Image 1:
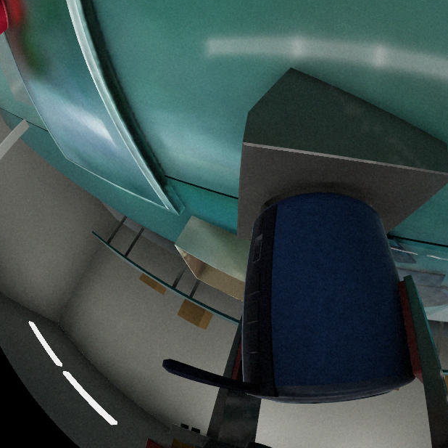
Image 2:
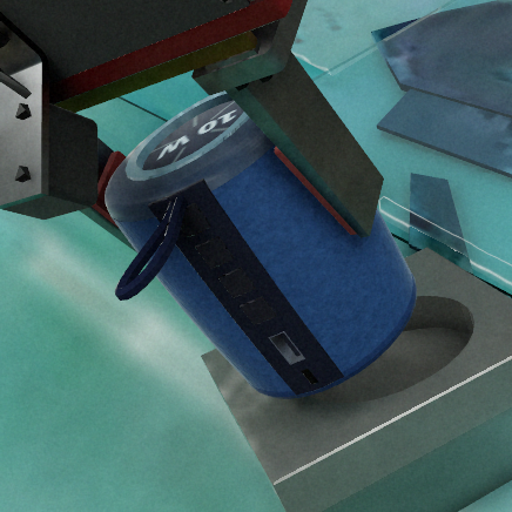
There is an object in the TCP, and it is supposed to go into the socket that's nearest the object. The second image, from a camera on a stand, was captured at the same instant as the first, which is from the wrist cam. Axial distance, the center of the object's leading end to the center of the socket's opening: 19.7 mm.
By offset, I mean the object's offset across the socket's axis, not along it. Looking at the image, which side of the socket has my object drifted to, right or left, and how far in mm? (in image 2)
Left, 16.4 mm
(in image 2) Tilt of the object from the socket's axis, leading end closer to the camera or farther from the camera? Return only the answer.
farther
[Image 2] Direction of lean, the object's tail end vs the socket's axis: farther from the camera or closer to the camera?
closer
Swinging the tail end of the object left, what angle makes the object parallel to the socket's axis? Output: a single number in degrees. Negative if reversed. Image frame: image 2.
-10.6
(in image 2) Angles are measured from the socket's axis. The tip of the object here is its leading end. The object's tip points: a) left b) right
b
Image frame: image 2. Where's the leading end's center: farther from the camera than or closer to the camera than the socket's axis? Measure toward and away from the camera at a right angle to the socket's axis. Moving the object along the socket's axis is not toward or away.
closer
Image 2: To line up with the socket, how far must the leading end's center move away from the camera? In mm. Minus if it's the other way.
8.8
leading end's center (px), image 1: (317, 234)
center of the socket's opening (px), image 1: (316, 217)
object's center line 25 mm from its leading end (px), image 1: (320, 273)
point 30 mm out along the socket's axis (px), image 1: (318, 260)
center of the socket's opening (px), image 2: (383, 345)
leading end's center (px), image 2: (331, 328)
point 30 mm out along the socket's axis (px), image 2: (358, 281)
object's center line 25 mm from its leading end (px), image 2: (297, 279)
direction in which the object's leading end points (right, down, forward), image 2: [0.41, 0.68, 0.60]
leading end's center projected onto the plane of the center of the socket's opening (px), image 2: (348, 370)
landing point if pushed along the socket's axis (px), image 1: (315, 204)
